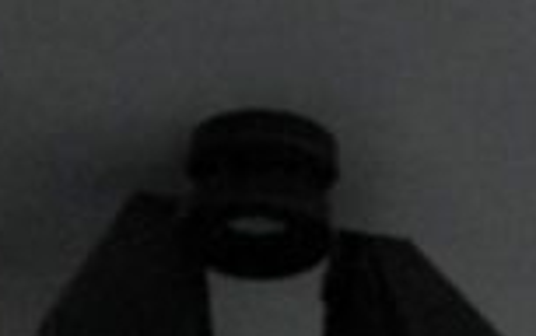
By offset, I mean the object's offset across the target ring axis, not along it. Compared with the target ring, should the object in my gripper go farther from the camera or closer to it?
It should go closer to the camera.

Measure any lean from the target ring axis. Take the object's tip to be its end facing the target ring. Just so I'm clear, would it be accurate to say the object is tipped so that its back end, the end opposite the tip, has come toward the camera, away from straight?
Yes
